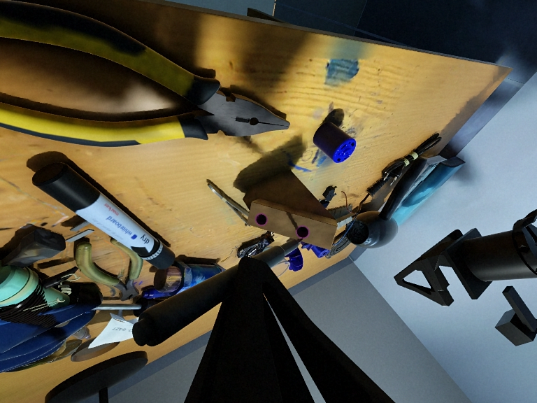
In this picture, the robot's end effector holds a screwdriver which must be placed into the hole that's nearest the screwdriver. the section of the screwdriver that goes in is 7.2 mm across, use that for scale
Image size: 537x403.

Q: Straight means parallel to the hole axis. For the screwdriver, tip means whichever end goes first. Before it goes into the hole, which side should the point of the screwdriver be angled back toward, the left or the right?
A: It should be angled back toward the left.

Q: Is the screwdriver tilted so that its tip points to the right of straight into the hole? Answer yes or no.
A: yes

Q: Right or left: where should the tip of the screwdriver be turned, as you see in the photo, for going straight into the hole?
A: left

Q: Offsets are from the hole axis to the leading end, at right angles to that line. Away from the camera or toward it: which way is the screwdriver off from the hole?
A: away

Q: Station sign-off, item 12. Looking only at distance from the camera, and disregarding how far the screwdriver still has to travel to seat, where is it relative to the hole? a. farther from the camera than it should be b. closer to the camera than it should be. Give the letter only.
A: a
